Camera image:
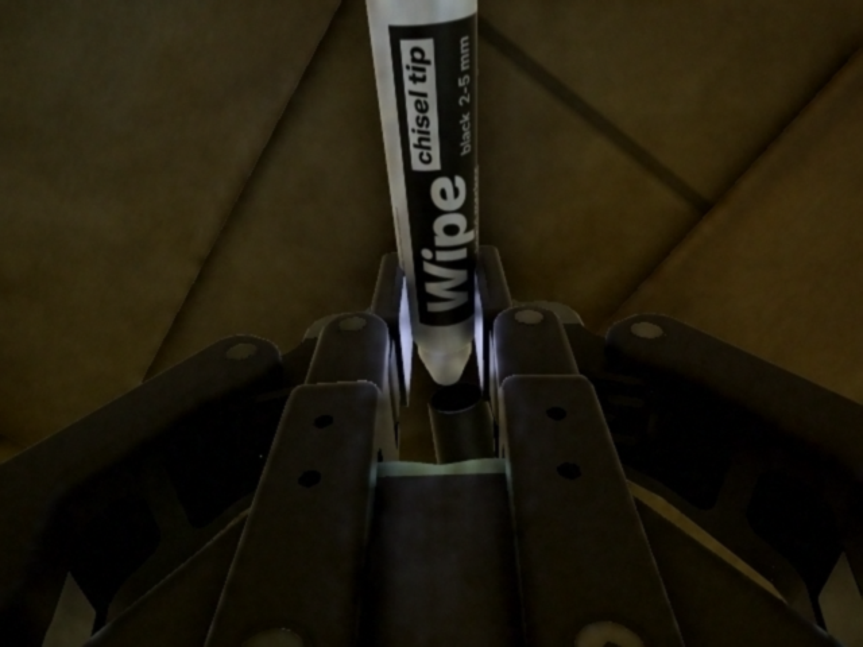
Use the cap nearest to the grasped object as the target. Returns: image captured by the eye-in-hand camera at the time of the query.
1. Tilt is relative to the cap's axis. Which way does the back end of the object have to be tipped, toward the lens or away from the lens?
Away from the lens
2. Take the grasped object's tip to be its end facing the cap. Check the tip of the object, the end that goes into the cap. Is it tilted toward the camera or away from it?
Away from it
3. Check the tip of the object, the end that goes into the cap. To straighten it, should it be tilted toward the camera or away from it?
Toward the camera
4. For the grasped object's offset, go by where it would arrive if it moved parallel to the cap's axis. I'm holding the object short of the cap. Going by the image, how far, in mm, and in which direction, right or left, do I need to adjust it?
1 mm, right
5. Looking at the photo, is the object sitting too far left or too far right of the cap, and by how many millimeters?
Too far left, 1 mm
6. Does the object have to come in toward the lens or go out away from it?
in
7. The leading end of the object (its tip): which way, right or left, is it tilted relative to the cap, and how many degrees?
Left, 6°
